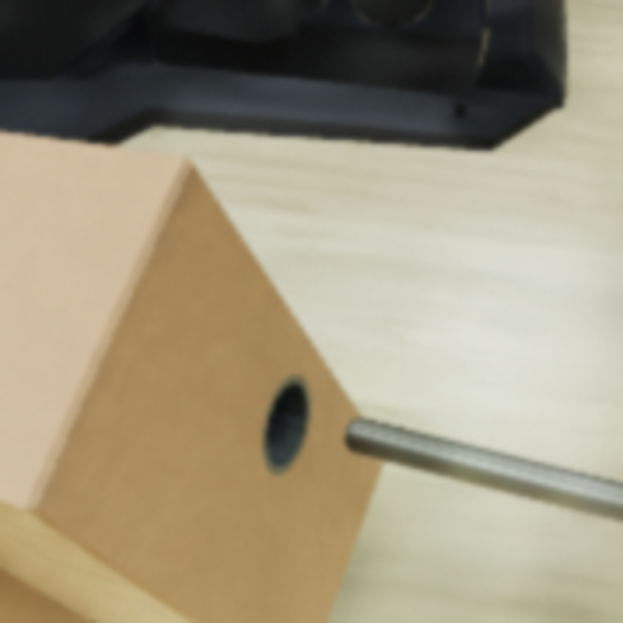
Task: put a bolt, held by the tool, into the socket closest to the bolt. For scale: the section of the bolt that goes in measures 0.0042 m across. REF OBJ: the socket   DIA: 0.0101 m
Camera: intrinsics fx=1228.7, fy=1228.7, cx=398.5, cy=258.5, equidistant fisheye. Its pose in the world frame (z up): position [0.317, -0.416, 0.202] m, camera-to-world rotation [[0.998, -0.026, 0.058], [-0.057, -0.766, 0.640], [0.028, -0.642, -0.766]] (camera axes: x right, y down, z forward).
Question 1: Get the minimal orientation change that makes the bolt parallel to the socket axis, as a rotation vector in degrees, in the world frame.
[-2, -4, 0]

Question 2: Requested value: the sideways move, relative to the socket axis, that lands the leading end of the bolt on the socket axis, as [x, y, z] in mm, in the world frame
[-0.1, -0.6, -0.5]

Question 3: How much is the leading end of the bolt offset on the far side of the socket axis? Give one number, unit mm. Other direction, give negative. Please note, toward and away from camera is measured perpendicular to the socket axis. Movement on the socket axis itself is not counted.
0

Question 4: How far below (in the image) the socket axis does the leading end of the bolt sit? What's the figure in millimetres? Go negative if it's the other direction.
-1

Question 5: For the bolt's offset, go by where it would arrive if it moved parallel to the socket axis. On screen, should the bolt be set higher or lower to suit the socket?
lower

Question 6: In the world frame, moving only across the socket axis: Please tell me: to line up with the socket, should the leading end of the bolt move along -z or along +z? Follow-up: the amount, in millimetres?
-z, 1 mm

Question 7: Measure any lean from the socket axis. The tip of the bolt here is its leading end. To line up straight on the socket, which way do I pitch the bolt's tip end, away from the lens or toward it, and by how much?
Away from the lens, 4°

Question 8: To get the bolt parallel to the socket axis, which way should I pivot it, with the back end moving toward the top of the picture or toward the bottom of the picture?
Up

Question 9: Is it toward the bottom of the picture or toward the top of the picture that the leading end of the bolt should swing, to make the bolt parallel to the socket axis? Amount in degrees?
Down, 2°
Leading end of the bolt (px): (349, 432)
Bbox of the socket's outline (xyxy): [266, 383, 307, 466]
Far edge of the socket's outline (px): (305, 429)
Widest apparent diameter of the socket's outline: 86 px
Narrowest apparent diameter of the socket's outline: 37 px
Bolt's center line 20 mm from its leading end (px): (514, 475)
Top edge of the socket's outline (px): (297, 383)
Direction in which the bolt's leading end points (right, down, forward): [-0.93, -0.20, 0.32]
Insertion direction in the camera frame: [-0.92, -0.15, 0.37]
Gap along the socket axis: 8 mm
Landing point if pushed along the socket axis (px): (288, 418)
